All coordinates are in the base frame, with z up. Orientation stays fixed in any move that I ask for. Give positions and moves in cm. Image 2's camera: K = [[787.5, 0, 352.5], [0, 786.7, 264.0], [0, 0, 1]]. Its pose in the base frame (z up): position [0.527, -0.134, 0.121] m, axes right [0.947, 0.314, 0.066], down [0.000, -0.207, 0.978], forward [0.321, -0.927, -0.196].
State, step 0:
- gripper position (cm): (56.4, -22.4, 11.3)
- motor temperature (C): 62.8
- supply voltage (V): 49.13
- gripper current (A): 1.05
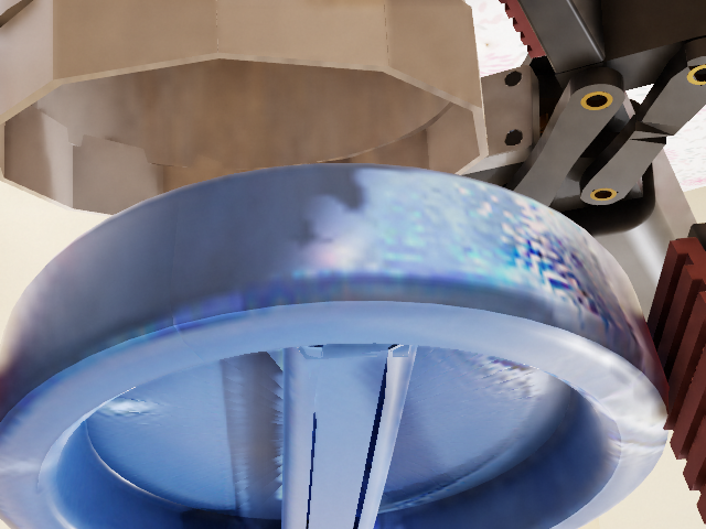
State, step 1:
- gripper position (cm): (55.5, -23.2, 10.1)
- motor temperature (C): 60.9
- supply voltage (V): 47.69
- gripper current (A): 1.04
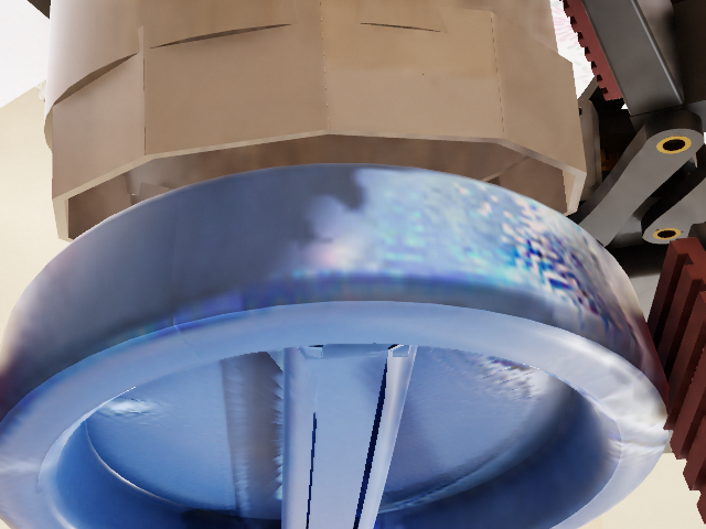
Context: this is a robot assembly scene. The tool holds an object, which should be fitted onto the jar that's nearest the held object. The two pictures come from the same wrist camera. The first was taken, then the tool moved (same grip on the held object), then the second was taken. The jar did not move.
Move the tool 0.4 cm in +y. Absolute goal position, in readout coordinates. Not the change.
(55.5, -22.8, 10.1)
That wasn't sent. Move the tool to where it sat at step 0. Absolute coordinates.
(56.4, -22.4, 11.3)
